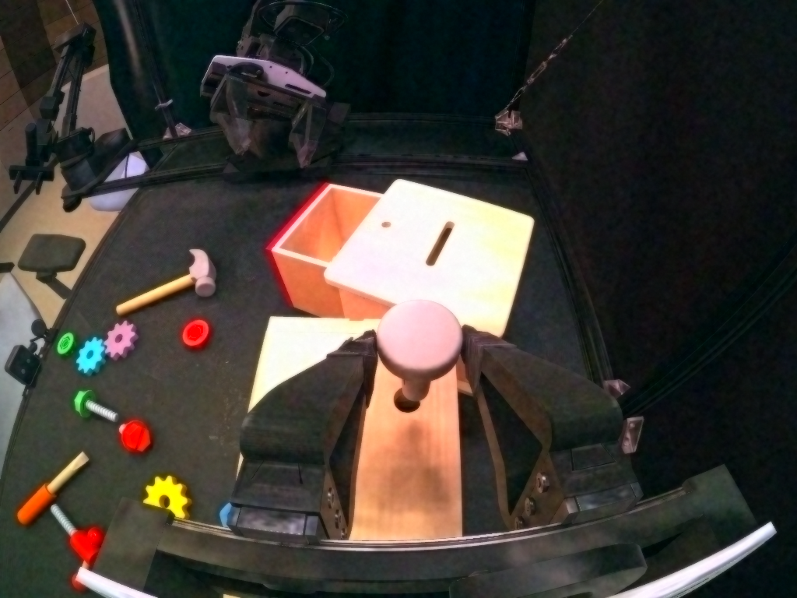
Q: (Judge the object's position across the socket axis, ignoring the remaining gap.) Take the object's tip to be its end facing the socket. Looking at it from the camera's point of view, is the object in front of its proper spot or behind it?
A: front

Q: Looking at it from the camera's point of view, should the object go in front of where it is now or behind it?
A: behind

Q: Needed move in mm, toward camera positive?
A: -4 mm

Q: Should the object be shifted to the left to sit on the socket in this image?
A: Yes
